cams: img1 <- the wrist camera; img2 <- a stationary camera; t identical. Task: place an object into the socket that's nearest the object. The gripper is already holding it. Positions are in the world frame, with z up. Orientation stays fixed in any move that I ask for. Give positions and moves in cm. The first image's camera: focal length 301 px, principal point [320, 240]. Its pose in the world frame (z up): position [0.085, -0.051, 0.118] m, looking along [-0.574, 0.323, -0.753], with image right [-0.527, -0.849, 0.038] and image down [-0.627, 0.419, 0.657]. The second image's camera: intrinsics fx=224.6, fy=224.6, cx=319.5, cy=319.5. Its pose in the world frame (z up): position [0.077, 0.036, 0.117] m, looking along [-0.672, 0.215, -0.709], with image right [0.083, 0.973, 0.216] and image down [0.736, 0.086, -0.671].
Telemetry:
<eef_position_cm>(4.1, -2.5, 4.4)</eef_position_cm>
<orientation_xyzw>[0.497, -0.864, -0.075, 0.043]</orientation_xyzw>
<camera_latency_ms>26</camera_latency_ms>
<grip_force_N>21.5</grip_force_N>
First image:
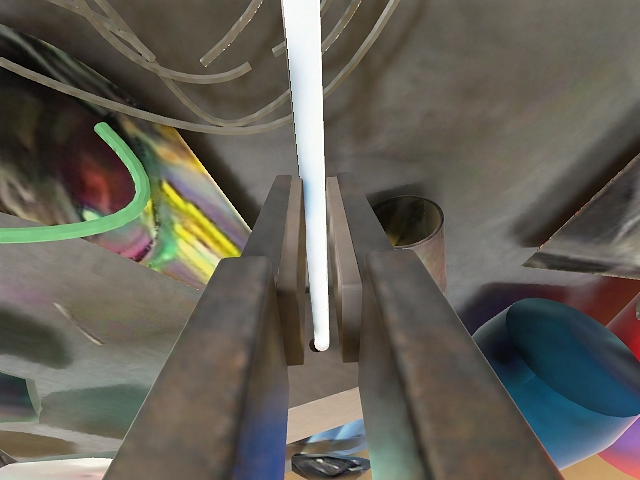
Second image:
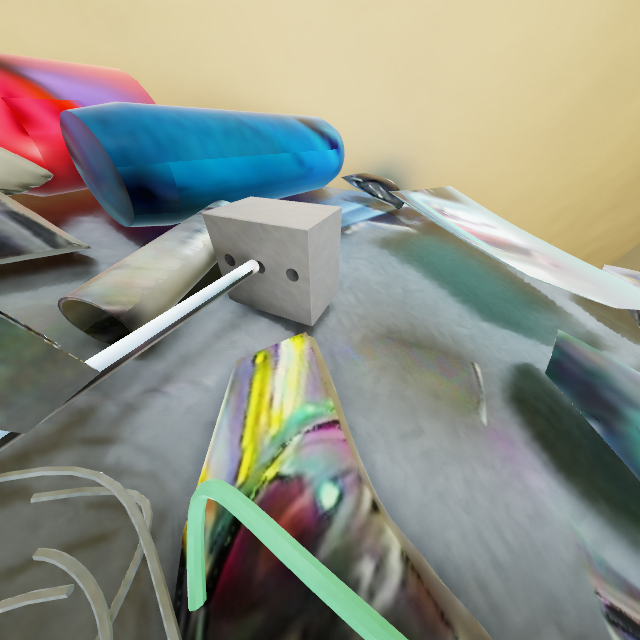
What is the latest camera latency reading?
26 ms
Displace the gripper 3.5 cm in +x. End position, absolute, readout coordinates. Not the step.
(7.6, -2.5, 4.4)
